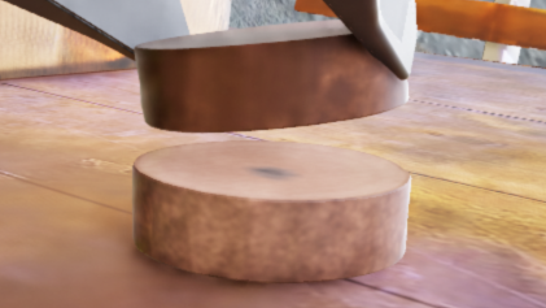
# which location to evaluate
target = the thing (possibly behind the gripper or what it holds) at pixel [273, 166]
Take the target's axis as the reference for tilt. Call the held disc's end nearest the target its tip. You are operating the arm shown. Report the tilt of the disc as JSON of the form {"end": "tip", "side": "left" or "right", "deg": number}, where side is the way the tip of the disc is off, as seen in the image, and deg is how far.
{"end": "tip", "side": "right", "deg": 9}
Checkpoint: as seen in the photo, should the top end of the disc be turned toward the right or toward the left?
right
